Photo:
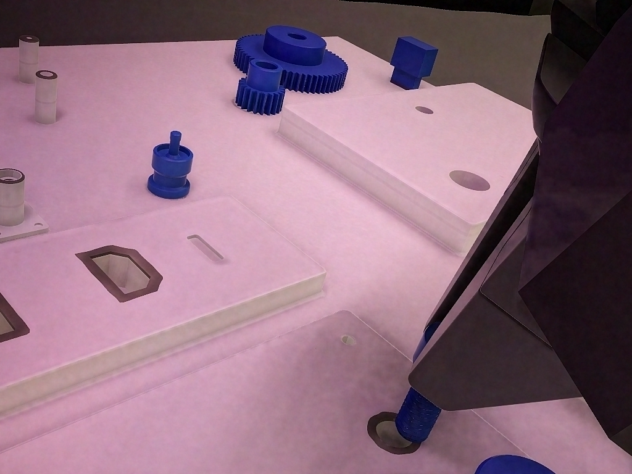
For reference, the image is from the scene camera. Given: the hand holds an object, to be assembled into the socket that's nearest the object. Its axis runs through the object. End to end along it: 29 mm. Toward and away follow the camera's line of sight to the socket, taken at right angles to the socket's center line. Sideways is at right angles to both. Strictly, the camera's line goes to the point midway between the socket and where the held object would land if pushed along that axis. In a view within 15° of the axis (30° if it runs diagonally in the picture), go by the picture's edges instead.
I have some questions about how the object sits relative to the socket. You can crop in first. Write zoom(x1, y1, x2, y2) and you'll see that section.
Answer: zoom(330, 354, 450, 474)
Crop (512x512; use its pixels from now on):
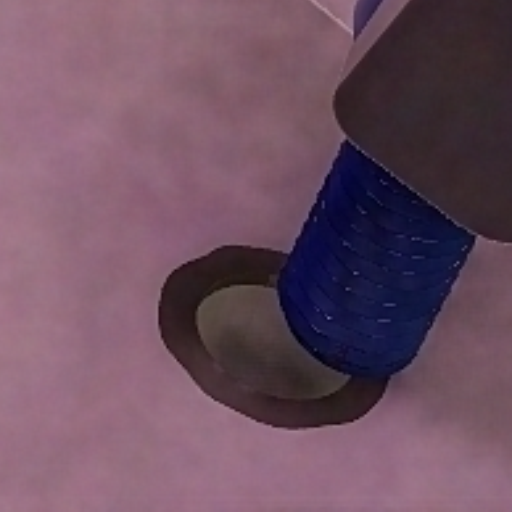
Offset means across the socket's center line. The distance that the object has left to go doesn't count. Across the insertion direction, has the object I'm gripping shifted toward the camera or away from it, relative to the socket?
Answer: It has shifted away from the camera.
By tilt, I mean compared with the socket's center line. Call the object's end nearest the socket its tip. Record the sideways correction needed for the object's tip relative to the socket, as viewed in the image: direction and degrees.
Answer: Right, 2.6°
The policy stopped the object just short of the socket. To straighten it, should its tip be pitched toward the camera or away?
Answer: Its tip should be pitched toward the camera.
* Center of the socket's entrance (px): (276, 335)
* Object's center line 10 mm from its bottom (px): (406, 198)
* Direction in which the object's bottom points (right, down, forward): [-0.23, 0.77, 0.60]
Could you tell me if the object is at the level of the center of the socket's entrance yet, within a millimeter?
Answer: Yes
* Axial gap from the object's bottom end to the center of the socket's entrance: 0.8 mm
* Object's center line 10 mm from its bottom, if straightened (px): (403, 182)
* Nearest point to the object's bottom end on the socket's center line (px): (280, 324)
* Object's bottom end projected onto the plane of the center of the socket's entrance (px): (343, 325)
